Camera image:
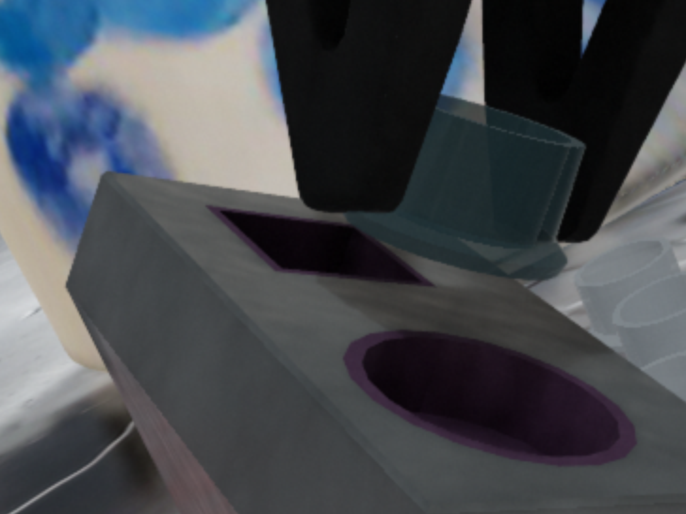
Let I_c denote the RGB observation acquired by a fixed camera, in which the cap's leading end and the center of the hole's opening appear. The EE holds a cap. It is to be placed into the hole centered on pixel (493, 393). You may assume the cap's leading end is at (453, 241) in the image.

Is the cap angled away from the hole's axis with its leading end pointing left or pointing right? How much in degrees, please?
right, 1°
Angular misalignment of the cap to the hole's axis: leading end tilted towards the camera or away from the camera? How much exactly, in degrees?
towards, 3°
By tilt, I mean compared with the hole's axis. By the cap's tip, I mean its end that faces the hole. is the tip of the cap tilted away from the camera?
no
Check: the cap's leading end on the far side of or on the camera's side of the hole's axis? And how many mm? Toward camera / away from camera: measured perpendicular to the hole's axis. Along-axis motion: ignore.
far side, 13.5 mm
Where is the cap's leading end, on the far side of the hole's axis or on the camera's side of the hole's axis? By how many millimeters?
far side, 13.5 mm
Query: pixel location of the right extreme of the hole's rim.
(620, 431)
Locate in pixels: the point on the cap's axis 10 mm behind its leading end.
(483, 146)
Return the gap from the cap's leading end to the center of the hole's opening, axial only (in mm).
8.7 mm
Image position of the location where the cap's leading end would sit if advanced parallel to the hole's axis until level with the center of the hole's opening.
(425, 323)
